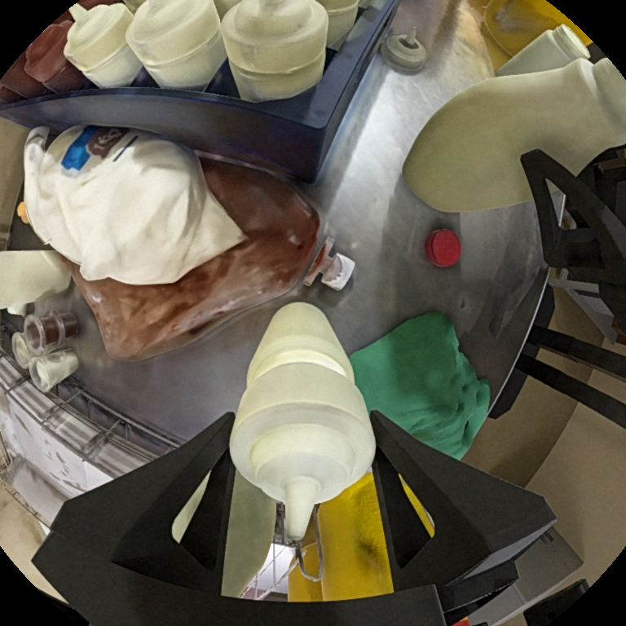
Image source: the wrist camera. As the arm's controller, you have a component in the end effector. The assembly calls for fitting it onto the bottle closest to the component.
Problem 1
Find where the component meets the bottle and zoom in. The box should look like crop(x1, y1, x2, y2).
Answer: crop(180, 300, 480, 600)
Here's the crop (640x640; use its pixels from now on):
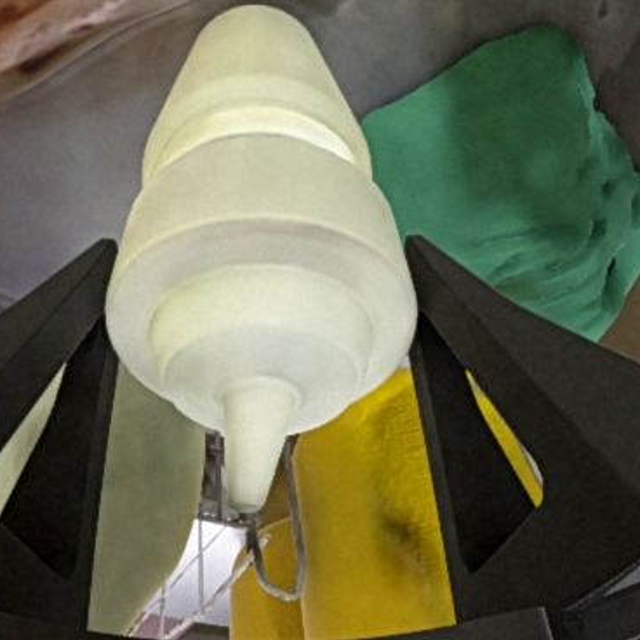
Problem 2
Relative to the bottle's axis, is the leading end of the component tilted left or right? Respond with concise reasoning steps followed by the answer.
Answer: Leading end at [261, 253]
50 mm back along its center line: [261, 474]
If it were straight, that would be at [270, 450]
The difference has a component of 10.1 px left
At about 7.69 px/mm, that's 10.1 / 7.69 = 1.3 mm
Its back end leans asin(1.3 / 50) = 1° that way, so its leading end points right
Answer: Right
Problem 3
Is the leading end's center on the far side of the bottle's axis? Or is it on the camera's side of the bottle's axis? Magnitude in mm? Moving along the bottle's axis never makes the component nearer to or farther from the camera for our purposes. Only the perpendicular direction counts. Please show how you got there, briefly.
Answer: Leading end at [261, 253], bottle at [258, 241]
Gap along the axis ≈ 4.4 mm
Pushed straight on, it lands at [261, 242]
Its miss has a component of 0.5 px away from the camera
Scale that way ≈ 4.06 px/mm
Offset = 0.5 / 4.06 = 0.1 mm
Answer: 0.1 mm to the far side
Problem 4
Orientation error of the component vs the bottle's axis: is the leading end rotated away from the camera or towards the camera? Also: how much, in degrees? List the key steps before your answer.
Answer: If it were straight, the component would be seen about 32° from end-on
It's seen about 40° from end-on
Its back end leans 40 - 32 = 8° away from the camera, so its leading end points towards the camera
Answer: 8° towards
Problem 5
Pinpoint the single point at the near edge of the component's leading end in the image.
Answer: [257, 135]
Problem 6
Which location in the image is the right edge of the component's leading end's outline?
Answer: [395, 247]
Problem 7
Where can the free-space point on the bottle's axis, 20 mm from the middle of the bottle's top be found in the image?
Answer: [260, 298]
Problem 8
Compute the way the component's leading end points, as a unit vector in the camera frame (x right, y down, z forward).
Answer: [-0.03, -0.30, 0.95]
